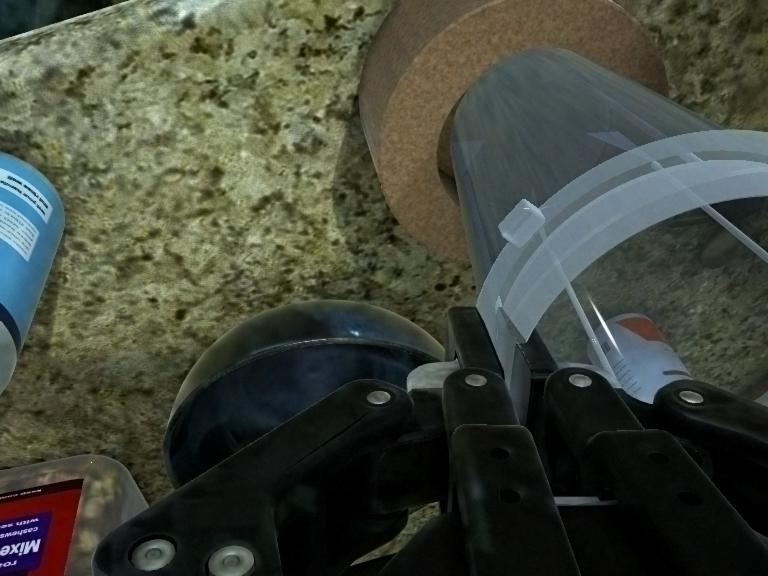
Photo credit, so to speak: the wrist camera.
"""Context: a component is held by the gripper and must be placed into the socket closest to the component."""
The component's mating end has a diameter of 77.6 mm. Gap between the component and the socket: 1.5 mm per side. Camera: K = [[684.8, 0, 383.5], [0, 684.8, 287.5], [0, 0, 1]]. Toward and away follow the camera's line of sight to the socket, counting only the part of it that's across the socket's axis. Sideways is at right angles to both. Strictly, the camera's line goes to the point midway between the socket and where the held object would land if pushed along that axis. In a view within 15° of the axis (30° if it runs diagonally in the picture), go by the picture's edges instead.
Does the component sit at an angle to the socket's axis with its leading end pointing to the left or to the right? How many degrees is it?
right, 1°

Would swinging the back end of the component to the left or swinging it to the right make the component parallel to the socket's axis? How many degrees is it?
right, 1°

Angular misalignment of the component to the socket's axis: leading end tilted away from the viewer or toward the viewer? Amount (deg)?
away, 8°

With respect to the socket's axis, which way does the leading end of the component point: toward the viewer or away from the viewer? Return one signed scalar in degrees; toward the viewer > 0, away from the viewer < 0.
-8

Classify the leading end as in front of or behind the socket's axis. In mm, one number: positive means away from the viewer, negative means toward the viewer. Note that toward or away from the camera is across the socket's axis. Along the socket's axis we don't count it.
-9.4

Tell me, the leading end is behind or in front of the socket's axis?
in front
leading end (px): (533, 133)
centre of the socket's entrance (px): (524, 146)
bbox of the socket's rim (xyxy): [436, 57, 611, 222]
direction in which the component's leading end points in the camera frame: [-0.07, -0.54, 0.84]
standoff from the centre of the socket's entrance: 10.3 mm
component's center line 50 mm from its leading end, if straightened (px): (578, 193)
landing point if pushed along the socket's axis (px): (525, 123)
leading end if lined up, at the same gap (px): (532, 157)
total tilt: 8°
